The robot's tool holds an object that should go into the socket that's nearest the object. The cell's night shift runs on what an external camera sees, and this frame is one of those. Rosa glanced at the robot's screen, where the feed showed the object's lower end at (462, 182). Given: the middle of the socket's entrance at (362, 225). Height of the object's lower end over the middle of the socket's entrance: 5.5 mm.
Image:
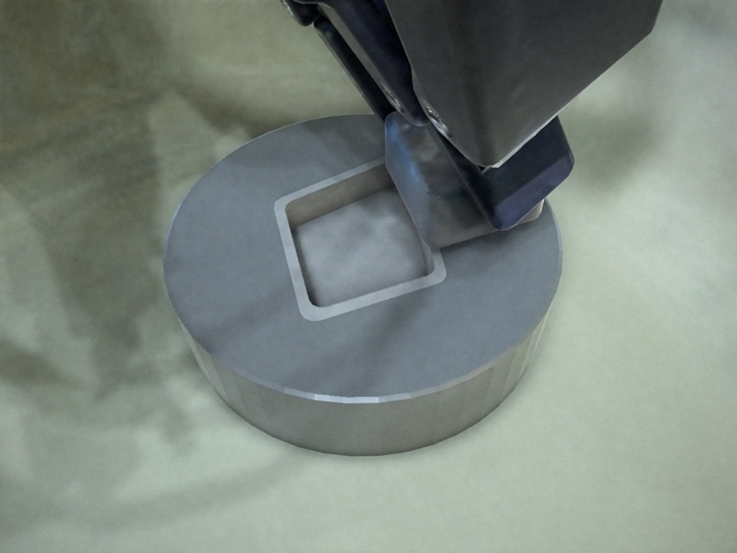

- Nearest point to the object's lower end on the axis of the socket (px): (361, 209)
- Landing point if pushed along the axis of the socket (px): (460, 198)

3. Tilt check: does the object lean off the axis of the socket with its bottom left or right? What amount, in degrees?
Right, 1 deg

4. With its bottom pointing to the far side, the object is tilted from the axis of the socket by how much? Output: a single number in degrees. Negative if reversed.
-3

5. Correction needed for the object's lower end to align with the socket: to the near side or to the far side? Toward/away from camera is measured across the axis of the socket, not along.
Near side

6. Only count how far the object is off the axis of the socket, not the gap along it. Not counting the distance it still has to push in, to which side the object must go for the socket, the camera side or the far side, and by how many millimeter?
To the camera side, 11.5 mm.
